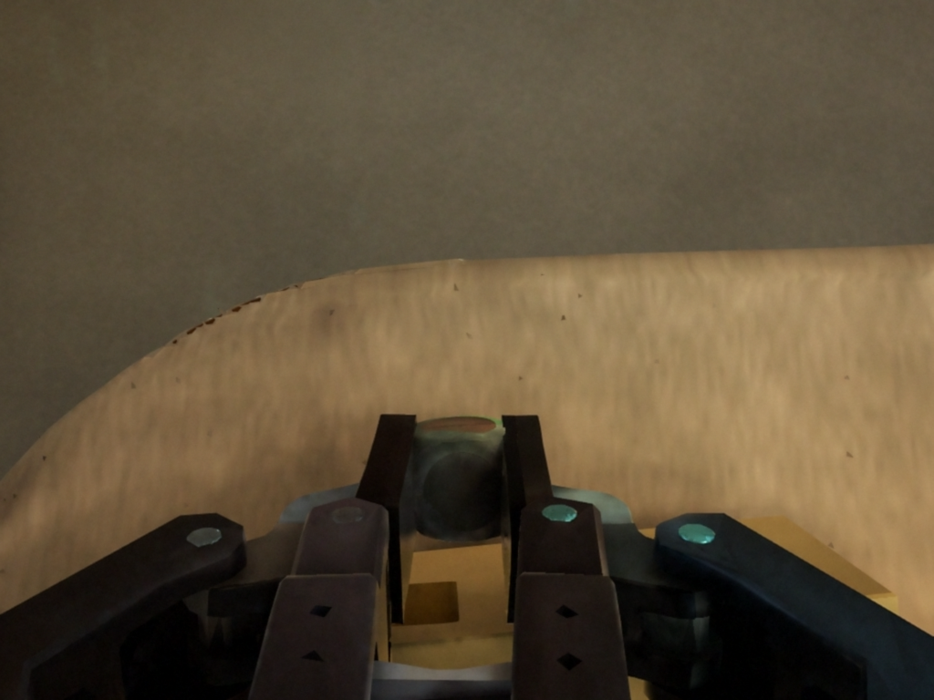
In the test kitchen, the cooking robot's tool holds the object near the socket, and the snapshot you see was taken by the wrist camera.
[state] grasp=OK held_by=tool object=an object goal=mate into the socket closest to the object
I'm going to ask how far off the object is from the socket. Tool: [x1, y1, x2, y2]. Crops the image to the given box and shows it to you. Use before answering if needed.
[320, 270, 750, 700]
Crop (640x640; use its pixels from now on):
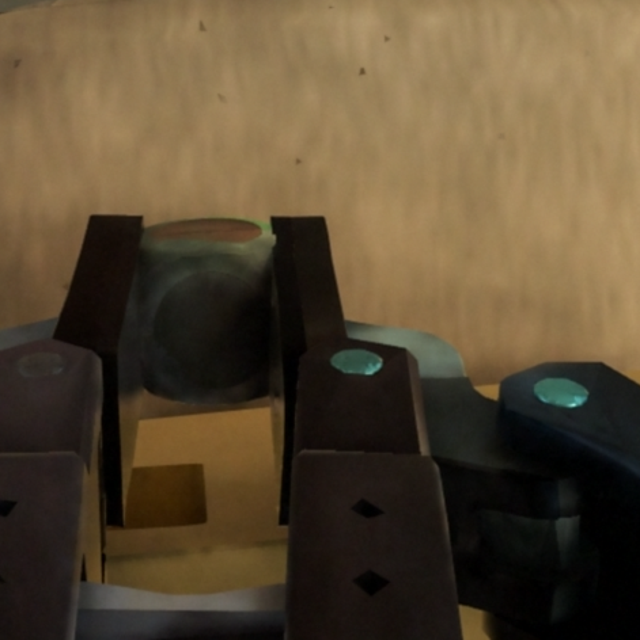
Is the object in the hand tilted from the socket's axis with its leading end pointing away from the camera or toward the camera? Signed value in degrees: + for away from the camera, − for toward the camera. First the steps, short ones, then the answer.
Leading end at (216,381)
10 mm back along its center line: (208,303)
If it were straight, that would be at (208,301)
The difference has a component of 1.6 px toward the camera
At about 1.71 px/mm, that's 1.6 / 1.71 = 0.9 mm
Its tail end leans asin(0.9 / 10) = 5° that way, so its leading end points away from the camera
So: 5
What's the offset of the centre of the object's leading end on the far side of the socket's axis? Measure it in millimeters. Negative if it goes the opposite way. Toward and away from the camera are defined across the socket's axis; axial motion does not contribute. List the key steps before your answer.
Leading end at (216,381), socket at (117,497)
Gap along the axis ≈ 14.3 mm
Pushed straight in, it lands at (226,493)
Its miss has a component of 8.3 px toward the camera
Scale that way ≈ 2.66 px/mm
Offset = 8.3 / 2.66 = 3.1 mm
So: -3.1
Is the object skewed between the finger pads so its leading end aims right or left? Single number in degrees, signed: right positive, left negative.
5
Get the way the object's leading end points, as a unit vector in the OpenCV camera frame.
[0.09, 0.98, 0.18]
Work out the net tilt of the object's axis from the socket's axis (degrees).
5
